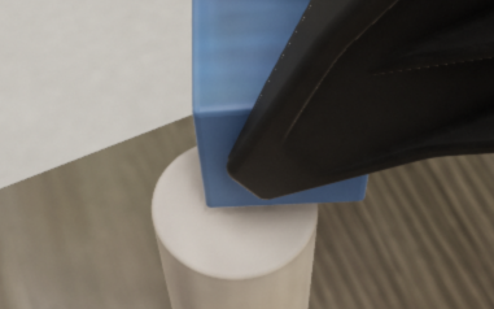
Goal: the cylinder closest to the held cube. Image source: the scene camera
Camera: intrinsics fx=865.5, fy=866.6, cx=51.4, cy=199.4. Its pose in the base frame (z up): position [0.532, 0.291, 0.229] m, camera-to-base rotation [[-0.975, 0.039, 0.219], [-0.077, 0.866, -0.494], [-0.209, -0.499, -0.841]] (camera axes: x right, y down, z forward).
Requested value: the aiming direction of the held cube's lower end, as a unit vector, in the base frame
[-0.01, 0.01, -1.00]
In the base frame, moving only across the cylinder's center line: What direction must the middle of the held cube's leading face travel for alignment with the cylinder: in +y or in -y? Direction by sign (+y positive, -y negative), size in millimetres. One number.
12
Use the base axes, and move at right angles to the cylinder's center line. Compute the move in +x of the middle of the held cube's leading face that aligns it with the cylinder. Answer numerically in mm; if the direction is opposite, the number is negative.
9
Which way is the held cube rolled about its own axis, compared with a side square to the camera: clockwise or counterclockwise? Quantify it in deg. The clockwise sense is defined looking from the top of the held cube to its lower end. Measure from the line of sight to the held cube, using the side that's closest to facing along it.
Counterclockwise, 3°
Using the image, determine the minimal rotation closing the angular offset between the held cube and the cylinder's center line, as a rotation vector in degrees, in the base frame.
[0, -1, 0]
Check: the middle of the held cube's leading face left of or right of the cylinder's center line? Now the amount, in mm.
Right, 9 mm
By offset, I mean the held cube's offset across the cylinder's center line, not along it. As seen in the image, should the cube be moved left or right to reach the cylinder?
Left
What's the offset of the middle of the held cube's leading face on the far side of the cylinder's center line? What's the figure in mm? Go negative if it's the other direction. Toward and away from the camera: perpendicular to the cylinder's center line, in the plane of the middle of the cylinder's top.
13
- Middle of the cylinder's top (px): (232,203)
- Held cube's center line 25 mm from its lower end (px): (278,47)
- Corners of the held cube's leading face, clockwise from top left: (203,78), (349,66), (365,202), (205,209)
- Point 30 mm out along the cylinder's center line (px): (226,106)
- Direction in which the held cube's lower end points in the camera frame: [0.22, 0.50, 0.83]
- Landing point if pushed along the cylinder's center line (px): (279,144)
